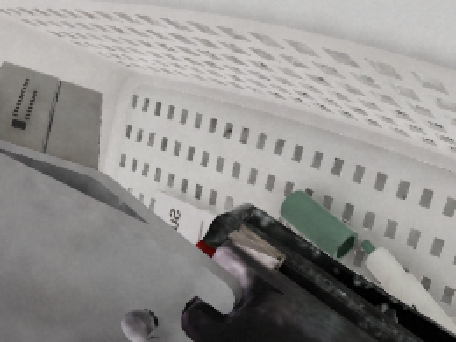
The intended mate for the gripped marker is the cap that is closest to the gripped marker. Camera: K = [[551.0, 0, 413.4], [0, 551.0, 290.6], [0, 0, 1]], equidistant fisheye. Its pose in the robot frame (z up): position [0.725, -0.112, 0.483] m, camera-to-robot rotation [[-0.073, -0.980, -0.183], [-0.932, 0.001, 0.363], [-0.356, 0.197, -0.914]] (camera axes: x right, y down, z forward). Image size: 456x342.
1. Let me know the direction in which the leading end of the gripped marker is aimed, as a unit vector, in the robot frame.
[0.67, 0.69, -0.29]

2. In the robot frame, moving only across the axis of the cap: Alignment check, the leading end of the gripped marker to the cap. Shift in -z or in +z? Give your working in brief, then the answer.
Move down in the image ≈ 5.8 mm, along [-0.72, 0.58, 0.38]
Move away from the camera ≈ -3.1 mm, along [-0.32, 0.20, -0.93]
z: 5.8 × 0.38 + -3.1 × -0.93 = 5.1 mm
Answer: +z

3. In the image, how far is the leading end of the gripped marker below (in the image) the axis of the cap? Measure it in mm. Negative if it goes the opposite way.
-5.8

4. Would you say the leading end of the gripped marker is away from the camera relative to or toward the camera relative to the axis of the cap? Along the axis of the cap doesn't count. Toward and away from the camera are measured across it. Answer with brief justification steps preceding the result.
Leading end at (363, 241), cap at (345, 247)
Gap along the axis ≈ 3.2 mm
Pushed straight in, it lands at (357, 236)
Its miss has a component of 2.8 px away from the camera
Scale that way ≈ 0.93 px/mm
Offset = 2.8 / 0.93 = 3.0 mm
Answer: Away

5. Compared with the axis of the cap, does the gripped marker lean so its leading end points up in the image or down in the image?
Up

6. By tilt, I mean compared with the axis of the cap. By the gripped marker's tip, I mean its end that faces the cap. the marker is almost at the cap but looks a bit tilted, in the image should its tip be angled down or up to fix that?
its tip should be angled down.

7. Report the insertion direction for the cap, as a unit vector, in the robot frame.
[0.61, 0.79, -0.04]

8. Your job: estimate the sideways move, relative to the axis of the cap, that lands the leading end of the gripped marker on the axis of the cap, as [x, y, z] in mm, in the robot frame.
[-3.2, 2.7, 5.0]

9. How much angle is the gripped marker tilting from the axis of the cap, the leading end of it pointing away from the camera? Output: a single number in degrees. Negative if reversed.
+11

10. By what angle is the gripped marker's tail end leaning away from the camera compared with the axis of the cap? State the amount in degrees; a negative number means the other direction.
-11
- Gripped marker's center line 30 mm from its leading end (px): (410, 298)
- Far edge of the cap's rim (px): (349, 249)
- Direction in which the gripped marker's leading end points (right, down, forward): [-0.59, -0.71, 0.39]
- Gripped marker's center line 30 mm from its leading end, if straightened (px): (424, 289)
